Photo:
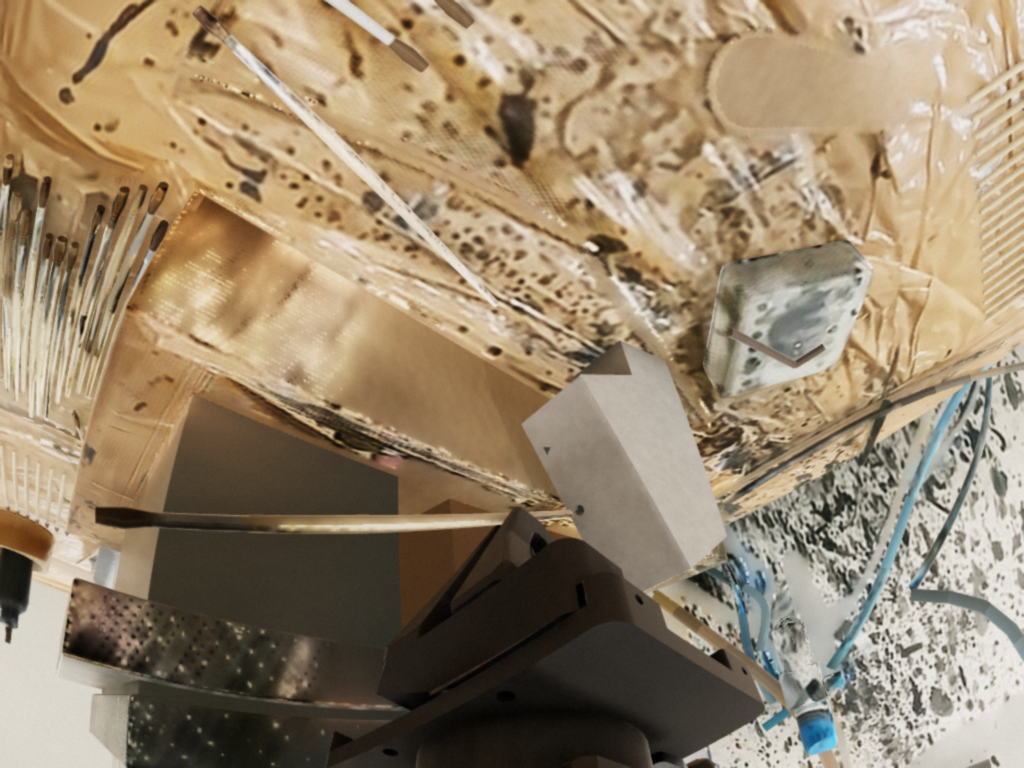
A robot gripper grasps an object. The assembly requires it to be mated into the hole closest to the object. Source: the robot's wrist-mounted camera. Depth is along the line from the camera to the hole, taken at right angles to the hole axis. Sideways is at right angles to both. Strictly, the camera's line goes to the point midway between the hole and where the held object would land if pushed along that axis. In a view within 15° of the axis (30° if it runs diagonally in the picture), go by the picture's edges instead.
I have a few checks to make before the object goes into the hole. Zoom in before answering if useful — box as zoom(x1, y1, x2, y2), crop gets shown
zoom(520, 460, 620, 560)
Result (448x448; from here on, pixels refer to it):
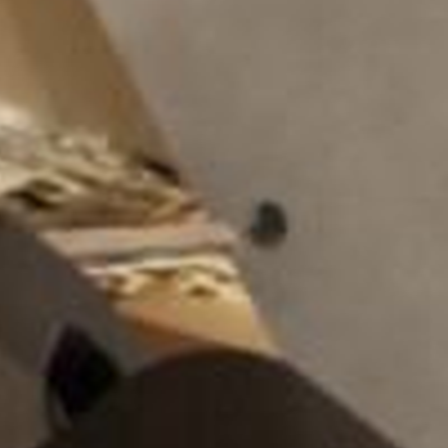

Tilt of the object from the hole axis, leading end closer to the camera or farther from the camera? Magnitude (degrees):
closer, 2 degrees

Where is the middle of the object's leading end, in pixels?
(229, 240)

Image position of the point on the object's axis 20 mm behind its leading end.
(91, 251)

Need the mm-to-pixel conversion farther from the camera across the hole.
8.2

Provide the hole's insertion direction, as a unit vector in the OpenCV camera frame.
[0.64, -0.01, 0.77]

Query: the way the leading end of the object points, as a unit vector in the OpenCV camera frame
[0.71, 0.13, 0.69]

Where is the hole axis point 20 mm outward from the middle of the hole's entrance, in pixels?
(150, 267)

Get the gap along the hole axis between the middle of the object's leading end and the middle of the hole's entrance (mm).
7.3 mm

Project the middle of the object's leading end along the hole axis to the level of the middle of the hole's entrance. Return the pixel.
(269, 225)

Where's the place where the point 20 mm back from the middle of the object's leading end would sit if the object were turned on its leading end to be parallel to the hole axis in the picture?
(106, 286)

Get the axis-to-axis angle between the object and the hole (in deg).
10 degrees
